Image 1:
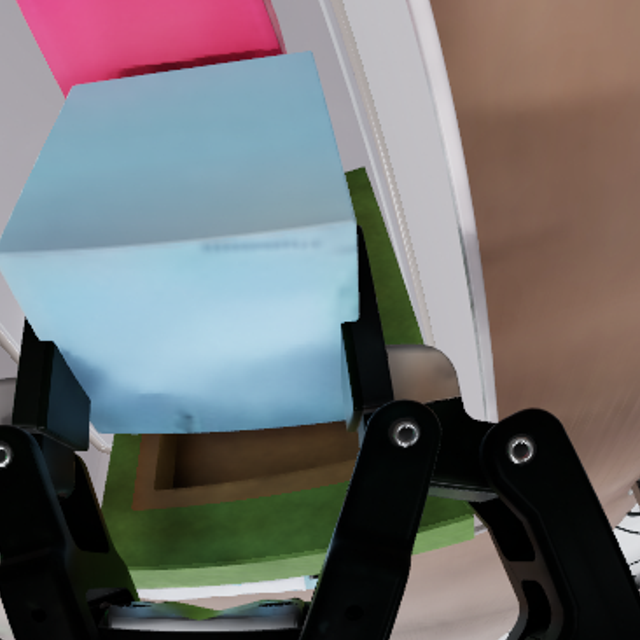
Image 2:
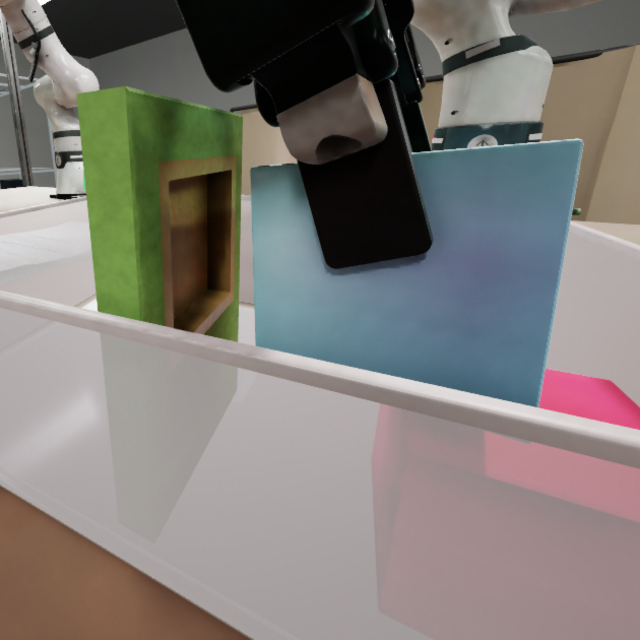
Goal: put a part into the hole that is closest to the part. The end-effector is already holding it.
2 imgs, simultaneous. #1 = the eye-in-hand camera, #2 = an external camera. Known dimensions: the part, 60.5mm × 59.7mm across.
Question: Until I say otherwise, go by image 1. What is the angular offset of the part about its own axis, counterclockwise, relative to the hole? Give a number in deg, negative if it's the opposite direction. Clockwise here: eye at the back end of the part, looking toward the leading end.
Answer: -1
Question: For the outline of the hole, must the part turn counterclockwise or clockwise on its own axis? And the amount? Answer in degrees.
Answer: Counterclockwise, 1°
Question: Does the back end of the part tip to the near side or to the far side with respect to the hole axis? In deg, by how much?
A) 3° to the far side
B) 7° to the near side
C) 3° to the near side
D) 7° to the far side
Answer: B
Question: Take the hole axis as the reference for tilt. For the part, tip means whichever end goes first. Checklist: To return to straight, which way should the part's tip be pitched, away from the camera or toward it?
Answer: The tip should be pitched 7° toward the camera.
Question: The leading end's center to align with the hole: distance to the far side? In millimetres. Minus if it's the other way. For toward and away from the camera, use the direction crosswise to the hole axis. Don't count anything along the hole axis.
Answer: 4.2
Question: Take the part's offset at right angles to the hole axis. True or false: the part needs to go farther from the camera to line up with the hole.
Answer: True
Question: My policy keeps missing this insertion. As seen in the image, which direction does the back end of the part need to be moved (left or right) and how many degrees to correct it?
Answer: Left, 8 degrees
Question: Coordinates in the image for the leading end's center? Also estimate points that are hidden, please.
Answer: (227, 331)
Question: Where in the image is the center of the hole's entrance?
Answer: (258, 389)
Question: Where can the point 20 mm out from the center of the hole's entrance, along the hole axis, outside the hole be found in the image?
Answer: (237, 349)
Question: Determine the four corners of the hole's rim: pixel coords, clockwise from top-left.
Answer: (171, 334), (344, 293), (376, 454), (153, 490)
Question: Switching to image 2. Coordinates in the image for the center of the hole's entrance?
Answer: (206, 250)
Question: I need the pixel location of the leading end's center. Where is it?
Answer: (288, 249)
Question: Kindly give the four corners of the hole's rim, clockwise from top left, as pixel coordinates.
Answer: (168, 180), (231, 169), (230, 293), (174, 352)
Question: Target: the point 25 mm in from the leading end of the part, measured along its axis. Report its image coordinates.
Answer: (367, 255)
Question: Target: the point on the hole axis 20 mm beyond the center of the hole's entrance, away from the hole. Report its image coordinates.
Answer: (254, 255)
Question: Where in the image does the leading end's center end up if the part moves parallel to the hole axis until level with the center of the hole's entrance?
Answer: (205, 241)
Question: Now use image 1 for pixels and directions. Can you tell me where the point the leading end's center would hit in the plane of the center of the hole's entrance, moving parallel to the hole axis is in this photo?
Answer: (263, 398)
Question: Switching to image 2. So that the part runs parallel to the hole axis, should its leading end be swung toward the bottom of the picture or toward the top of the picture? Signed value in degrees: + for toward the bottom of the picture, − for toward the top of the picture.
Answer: -1
